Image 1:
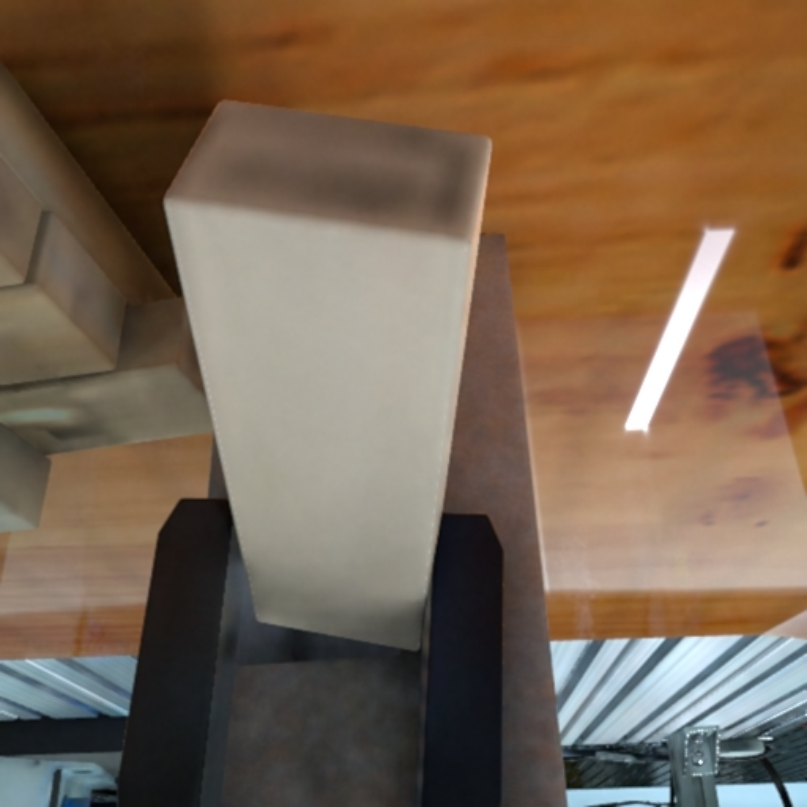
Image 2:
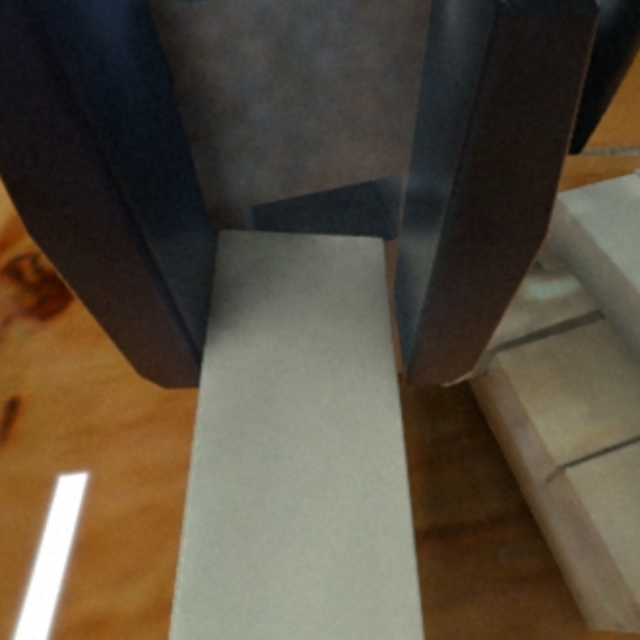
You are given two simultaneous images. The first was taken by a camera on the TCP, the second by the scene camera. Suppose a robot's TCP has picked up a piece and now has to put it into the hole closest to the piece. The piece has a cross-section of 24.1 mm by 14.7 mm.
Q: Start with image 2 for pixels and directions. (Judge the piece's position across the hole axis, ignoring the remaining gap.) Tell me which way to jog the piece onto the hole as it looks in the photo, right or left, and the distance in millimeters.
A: Right, 5.7 millimeters
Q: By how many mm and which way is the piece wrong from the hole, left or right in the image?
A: 5.7 mm left
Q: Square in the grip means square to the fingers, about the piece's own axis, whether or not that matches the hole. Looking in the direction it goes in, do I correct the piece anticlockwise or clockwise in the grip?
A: anticlockwise
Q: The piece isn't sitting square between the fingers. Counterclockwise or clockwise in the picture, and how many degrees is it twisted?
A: Clockwise, 10°
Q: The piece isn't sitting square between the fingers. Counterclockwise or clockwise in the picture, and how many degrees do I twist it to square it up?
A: Counterclockwise, 10°
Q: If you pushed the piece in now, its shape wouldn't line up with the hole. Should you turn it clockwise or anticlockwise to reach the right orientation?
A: Turn it anticlockwise.
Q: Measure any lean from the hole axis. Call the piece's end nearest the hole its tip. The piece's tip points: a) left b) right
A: b
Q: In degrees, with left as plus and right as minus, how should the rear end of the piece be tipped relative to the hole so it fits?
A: -13°
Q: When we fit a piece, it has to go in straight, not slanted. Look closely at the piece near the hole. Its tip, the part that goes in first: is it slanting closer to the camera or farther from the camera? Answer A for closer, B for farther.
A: A
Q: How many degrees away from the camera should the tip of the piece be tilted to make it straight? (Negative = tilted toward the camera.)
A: 9°
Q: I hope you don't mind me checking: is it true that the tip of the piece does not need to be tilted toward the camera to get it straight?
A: Yes
